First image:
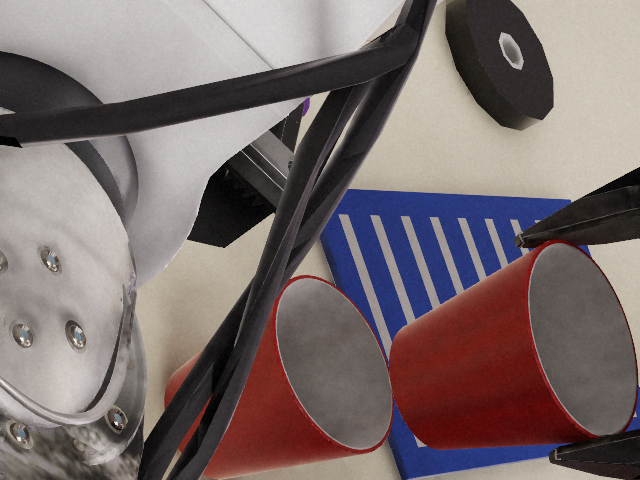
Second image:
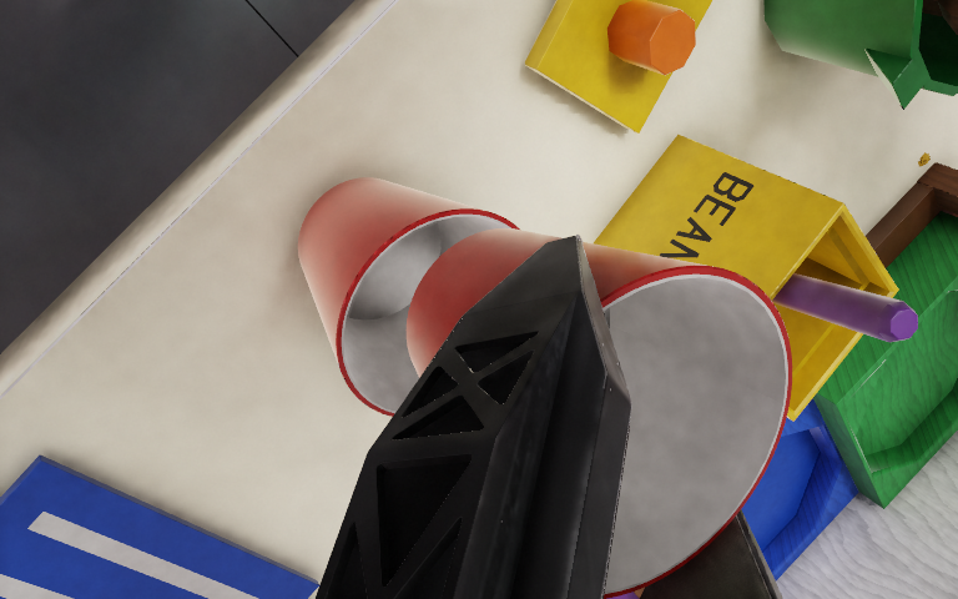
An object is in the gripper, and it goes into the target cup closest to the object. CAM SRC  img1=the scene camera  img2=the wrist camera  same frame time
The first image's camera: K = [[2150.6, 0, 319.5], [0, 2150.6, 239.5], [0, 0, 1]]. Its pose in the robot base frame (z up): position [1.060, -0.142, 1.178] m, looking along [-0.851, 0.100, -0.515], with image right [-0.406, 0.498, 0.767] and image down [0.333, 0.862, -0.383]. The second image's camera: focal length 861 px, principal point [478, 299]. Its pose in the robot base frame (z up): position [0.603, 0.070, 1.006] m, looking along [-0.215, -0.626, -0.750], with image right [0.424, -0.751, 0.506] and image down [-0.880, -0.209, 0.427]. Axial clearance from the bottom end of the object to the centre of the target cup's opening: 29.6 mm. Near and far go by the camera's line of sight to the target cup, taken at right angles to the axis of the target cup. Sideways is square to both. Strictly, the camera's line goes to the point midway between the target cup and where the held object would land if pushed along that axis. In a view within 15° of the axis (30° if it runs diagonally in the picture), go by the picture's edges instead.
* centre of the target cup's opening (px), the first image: [335, 362]
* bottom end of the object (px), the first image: [427, 386]
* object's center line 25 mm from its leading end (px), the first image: [503, 363]
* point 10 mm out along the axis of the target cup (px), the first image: [363, 350]
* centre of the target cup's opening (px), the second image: [446, 319]
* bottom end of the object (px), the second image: [490, 316]
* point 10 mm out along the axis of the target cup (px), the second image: [467, 339]
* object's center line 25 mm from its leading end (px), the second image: [560, 370]
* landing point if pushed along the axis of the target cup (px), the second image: [419, 255]
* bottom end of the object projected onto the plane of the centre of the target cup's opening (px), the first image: [342, 423]

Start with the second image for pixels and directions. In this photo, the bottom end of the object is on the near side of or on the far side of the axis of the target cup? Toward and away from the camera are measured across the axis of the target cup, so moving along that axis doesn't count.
near side

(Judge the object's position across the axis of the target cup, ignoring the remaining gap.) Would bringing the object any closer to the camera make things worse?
Yes

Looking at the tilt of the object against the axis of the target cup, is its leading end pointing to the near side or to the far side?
far side

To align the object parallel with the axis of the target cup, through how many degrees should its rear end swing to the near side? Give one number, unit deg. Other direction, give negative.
-6

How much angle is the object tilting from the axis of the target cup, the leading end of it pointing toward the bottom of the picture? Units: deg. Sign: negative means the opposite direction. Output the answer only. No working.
1

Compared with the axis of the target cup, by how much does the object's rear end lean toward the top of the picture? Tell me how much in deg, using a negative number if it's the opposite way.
1
